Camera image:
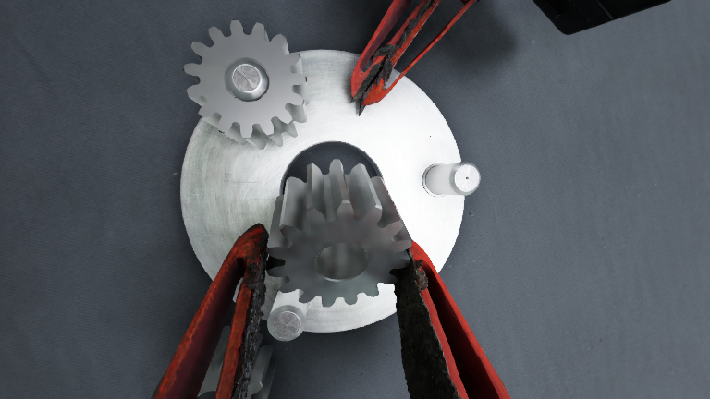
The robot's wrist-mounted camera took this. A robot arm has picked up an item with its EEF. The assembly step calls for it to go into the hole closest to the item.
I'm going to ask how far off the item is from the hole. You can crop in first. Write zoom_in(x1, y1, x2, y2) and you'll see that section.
zoom_in(160, 90, 420, 350)
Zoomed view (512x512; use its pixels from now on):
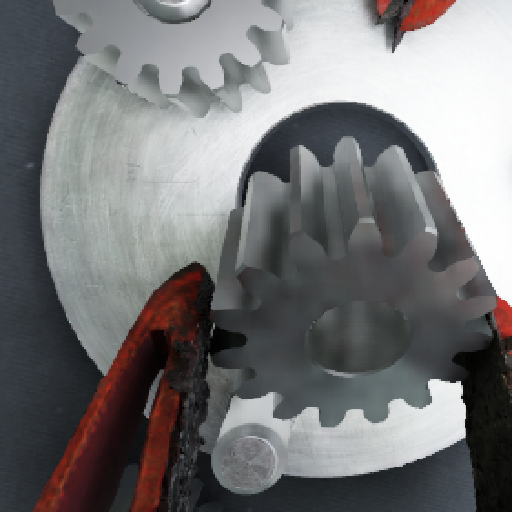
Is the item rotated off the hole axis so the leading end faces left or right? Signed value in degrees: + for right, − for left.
-1.4
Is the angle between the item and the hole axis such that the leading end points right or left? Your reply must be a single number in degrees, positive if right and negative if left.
-1.4
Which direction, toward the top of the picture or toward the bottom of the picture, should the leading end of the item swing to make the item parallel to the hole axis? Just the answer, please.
Down
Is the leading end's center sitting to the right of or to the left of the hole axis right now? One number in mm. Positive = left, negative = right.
2
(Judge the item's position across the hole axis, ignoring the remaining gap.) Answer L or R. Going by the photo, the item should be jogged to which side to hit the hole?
R
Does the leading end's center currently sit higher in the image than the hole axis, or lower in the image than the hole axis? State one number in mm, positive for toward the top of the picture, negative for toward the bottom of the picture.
-6
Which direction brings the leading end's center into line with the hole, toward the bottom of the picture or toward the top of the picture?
Up
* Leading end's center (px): (344,239)
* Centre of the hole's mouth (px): (343,205)
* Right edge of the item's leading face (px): (453,236)
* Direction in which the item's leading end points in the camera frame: [-0.15, -0.55, 0.82]
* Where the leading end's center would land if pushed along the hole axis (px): (336,228)
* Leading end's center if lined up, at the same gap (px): (354,209)
